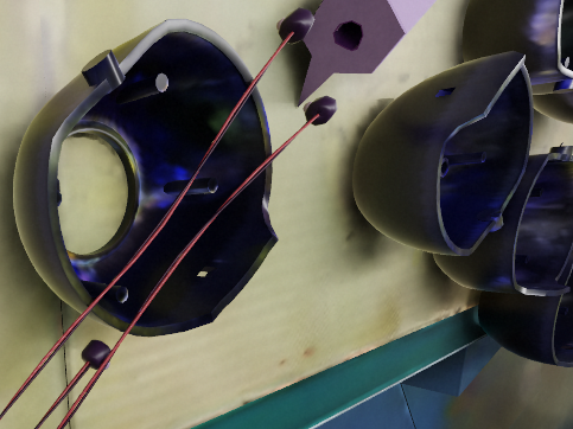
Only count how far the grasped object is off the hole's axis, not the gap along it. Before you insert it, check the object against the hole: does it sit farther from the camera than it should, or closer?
Closer

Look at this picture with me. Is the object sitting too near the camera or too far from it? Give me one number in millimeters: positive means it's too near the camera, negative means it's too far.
+4.8 mm

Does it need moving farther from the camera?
Yes.

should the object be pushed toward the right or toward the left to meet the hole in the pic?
toward the left
